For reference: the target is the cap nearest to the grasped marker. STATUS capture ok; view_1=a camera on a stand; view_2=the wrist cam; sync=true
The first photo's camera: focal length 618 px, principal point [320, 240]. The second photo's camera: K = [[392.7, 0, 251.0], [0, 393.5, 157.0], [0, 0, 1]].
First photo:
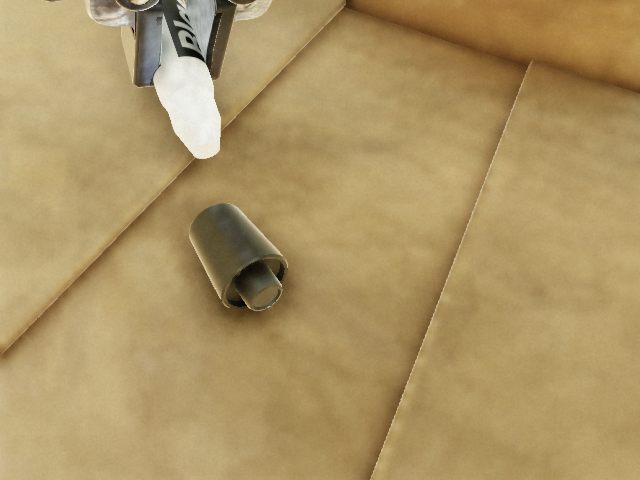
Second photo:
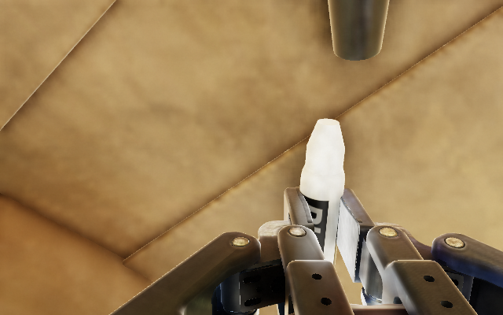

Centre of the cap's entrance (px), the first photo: [214, 224]
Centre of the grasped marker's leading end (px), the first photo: [206, 150]
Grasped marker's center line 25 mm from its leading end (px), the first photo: [184, 85]
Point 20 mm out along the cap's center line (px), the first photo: [182, 179]
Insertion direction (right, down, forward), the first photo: [0.55, 0.66, -0.52]
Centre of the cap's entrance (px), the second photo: [357, 49]
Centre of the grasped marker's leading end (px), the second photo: [328, 122]
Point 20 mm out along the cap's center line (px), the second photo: [355, 100]
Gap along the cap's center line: 26.1 mm
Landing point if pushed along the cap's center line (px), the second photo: [326, 57]
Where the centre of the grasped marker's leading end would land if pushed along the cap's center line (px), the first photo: [249, 206]
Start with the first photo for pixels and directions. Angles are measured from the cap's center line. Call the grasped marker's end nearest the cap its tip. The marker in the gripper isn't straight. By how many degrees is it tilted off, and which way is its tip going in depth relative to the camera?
11°, tip away from the camera
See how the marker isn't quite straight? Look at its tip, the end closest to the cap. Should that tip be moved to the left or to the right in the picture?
Right
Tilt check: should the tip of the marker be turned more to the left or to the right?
right
